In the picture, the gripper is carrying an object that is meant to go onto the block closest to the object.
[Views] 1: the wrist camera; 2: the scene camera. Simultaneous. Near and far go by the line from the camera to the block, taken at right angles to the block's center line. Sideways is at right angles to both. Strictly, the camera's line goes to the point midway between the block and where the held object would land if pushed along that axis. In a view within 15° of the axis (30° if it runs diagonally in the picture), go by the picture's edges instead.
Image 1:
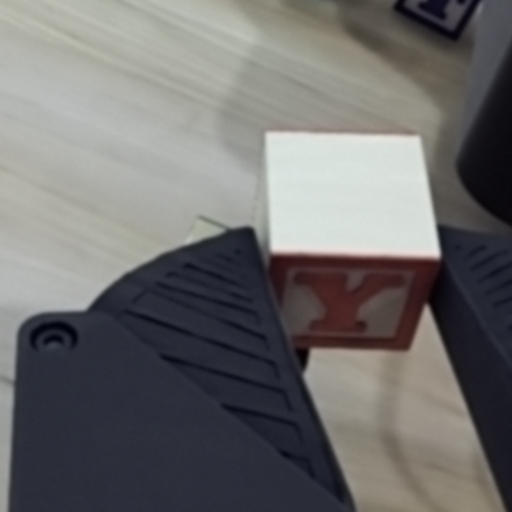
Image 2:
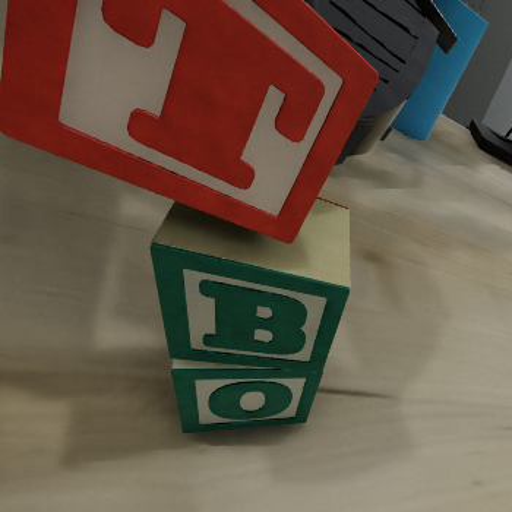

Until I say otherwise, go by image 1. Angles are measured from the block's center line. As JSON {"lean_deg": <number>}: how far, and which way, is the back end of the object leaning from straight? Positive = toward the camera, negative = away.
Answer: {"lean_deg": 13.8}

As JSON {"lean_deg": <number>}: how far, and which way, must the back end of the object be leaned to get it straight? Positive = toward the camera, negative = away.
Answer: {"lean_deg": -13.8}

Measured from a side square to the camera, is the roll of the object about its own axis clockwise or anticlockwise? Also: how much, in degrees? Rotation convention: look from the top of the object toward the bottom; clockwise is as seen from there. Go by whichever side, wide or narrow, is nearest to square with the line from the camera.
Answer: 14.1° anticlockwise

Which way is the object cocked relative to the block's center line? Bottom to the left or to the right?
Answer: right

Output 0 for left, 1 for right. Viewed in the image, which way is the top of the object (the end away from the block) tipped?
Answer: 0

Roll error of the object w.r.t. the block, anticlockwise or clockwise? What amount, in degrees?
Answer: 12.9° anticlockwise

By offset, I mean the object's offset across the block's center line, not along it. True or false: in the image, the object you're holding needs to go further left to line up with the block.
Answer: True

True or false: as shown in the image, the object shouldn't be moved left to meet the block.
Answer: False

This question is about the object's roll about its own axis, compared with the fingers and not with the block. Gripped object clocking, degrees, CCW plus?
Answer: -5.1°

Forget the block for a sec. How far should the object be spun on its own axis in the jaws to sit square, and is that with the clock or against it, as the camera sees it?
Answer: 5.1 degrees against the clock
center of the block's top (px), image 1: (250, 287)
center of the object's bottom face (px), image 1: (327, 285)
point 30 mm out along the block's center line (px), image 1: (307, 182)
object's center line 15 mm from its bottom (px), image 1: (337, 238)
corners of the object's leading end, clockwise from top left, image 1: (252, 224), (392, 228), (409, 351), (256, 346)
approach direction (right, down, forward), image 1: [-0.29, 0.70, 0.65]
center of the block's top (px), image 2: (274, 221)
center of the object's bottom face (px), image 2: (179, 158)
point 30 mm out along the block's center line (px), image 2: (295, 36)
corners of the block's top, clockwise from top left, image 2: (199, 154), (350, 207), (351, 290), (146, 244)
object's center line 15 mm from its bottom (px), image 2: (210, 63)
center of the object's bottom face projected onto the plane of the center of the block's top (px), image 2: (183, 198)
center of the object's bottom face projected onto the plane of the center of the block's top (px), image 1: (313, 308)

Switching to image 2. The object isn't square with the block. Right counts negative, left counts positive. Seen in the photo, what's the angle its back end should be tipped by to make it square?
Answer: 15.9°
